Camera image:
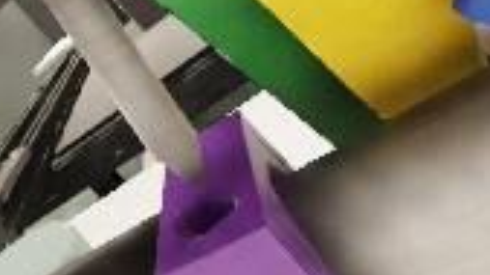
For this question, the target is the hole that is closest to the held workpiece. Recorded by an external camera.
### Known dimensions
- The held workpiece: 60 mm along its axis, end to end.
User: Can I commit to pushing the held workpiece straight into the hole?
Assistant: No. Tilt the held workpiece's top 7° left and 14° away from the camera, pivoting on its bottom. Move the held workpiece 2.1 mm left and 2.6 mm towards the camera. Then slide it straight in.
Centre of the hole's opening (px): x=203, y=212
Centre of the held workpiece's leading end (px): x=198, y=180
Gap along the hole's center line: 2.4 mm
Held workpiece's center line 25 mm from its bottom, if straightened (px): x=64, y=30
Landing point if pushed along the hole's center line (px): x=211, y=195
